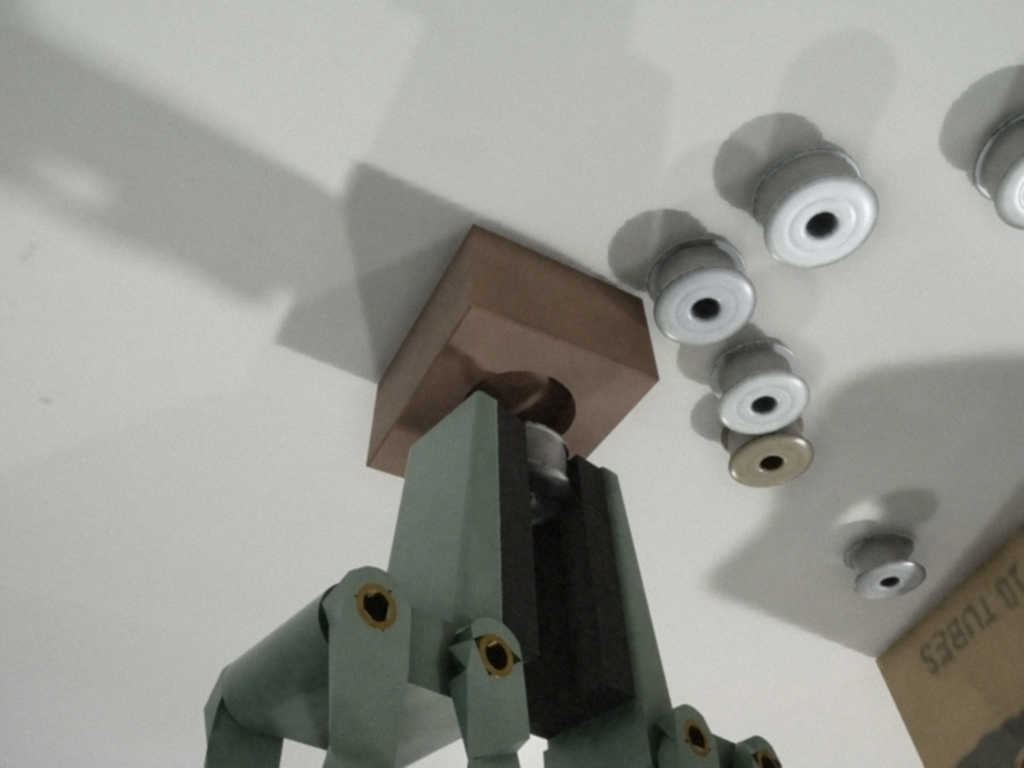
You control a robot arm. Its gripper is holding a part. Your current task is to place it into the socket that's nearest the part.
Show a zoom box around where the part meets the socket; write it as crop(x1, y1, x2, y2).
crop(400, 280, 640, 520)
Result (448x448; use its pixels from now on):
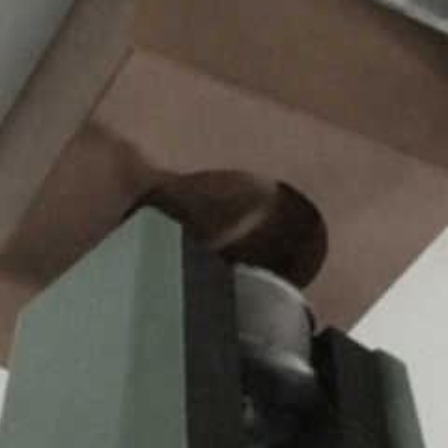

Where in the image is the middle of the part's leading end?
[216, 324]

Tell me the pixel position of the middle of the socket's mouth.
[221, 247]

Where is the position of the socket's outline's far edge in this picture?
[223, 317]

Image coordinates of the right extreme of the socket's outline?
[328, 244]

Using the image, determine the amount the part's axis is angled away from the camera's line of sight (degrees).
49.4°

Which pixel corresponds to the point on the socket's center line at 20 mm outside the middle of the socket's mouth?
[225, 385]

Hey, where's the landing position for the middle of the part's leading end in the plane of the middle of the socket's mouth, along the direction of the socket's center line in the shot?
[215, 268]

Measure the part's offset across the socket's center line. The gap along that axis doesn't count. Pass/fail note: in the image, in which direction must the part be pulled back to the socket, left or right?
Right

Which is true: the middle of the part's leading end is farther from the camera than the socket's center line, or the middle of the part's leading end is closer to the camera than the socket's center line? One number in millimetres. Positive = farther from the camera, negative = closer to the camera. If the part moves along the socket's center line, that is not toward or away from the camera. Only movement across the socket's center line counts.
3.6

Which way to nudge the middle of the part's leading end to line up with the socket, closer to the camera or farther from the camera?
Closer

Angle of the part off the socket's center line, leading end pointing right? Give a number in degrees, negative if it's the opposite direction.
0.1

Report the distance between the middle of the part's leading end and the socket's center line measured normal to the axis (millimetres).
3.6 mm
